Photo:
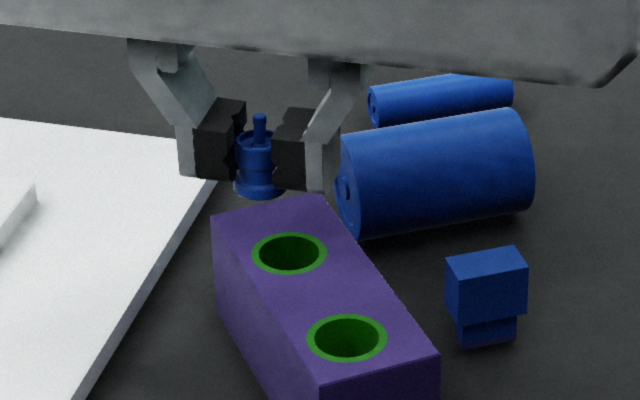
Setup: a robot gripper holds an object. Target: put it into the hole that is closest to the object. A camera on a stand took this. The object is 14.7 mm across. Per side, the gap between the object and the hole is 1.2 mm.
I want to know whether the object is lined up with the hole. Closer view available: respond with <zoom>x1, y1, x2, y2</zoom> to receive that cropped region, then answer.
<zoom>180, 70, 410, 300</zoom>
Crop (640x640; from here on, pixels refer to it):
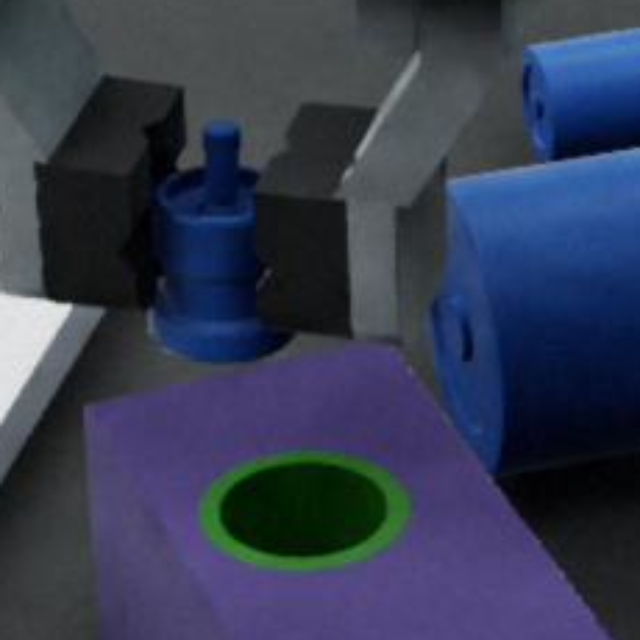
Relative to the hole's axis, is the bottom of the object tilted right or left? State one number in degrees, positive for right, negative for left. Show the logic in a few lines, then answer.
Bottom at (223, 331)
20 mm back along its center line: (221, 147)
If it were straight, that would be at (215, 156)
The difference has a component of 6.4 px right
At about 10.34 px/mm, that's 6.4 / 10.34 = 0.6 mm
Its back end leans asin(0.6 / 20) = 2° that way, so its bottom points left
=> -2
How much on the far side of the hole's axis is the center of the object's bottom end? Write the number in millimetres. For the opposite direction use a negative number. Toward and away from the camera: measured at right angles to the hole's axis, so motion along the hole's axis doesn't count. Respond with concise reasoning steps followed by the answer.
Bottom at (223, 331), hole at (303, 509)
Gap along the axis ≈ 23.0 mm
Pushed straight in, it lands at (232, 523)
Its miss has a component of 10.7 px closer to the camera
Scale that way ≈ 5.58 px/mm
Offset = 10.7 / 5.58 = 1.9 mm
=> -1.9
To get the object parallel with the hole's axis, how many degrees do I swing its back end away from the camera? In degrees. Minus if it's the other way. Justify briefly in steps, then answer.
Bottom at (223, 331)
20 mm back along its center line: (221, 147)
If it were straight, that would be at (215, 156)
The difference has a component of 9.6 px farther from the camera
At about 5.22 px/mm, that's 9.6 / 5.22 = 1.8 mm
Its back end leans asin(1.8 / 20) = 5° that way, so its bottom points closer to the camera
=> -5
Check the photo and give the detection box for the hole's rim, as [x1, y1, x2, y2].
[218, 462, 388, 557]
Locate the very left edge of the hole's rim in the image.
(218, 513)
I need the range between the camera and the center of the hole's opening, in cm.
51.6 cm
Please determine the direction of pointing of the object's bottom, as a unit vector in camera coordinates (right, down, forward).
[0.00, 0.89, 0.46]
